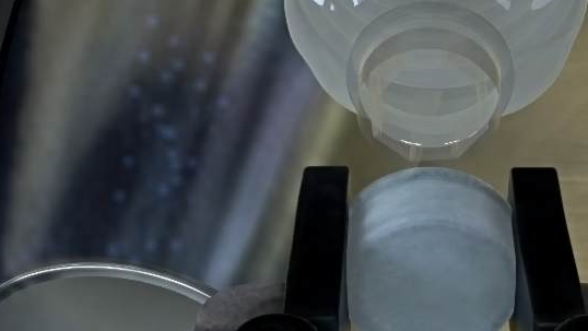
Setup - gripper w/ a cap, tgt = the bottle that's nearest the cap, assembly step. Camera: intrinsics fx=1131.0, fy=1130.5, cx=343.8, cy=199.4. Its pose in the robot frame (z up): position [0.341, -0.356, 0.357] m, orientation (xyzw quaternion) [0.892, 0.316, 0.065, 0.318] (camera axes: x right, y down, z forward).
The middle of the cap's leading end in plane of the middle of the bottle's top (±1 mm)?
no

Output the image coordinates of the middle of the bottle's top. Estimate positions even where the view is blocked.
[428, 112]

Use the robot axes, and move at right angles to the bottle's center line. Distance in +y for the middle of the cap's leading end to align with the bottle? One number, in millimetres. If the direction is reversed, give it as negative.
2.8

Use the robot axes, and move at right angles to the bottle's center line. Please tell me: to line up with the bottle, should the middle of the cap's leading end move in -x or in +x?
-x

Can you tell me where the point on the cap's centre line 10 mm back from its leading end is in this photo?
[429, 284]

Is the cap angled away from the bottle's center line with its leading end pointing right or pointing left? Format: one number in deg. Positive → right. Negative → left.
-3

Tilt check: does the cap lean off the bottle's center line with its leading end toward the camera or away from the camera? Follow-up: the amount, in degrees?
away, 4°

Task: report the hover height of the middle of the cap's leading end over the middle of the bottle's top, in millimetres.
30.9 mm

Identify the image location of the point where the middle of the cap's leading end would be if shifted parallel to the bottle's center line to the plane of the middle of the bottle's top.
[432, 133]

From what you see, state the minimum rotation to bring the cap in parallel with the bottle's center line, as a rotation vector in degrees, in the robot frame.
[5, 0, 0]

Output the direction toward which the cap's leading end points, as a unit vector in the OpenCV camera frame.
[0.04, -0.55, 0.84]

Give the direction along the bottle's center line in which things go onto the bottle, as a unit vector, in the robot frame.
[0.00, 0.00, -1.00]

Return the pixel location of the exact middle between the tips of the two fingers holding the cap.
[427, 215]

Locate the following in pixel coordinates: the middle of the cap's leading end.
[427, 245]

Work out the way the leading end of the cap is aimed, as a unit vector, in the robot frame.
[0.01, -0.09, -1.00]

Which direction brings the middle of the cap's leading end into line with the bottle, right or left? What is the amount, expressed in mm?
left, 1.0 mm

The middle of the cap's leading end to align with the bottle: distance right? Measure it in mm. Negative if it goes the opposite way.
-1.0

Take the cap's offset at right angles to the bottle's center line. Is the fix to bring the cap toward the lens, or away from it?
Toward the lens, 4.3 mm.

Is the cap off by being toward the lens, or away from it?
Away from the lens, 4.3 mm.
